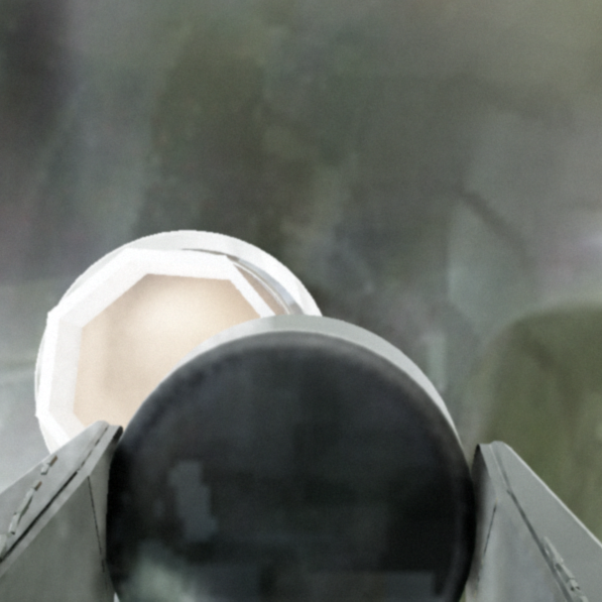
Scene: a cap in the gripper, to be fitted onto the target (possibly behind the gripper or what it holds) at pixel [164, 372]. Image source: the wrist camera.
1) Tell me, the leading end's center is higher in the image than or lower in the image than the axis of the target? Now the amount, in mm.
12.3 mm lower
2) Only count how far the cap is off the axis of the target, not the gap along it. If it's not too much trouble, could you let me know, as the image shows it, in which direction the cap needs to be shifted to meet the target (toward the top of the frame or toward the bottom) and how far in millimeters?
Toward the top of the frame, 12.3 mm
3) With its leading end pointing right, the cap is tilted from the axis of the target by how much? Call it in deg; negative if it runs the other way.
+0.8
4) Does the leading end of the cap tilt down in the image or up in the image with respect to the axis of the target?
up
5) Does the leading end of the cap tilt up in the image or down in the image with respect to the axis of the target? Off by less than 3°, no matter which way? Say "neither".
up
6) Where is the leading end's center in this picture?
[295, 483]
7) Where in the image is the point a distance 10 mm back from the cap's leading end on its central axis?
[291, 503]
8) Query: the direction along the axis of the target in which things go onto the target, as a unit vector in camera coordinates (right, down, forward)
[0.00, 0.20, 0.98]
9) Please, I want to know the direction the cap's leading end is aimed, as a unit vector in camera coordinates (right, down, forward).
[0.01, 0.05, 1.00]
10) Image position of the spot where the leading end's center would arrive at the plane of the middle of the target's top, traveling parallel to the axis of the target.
[297, 479]
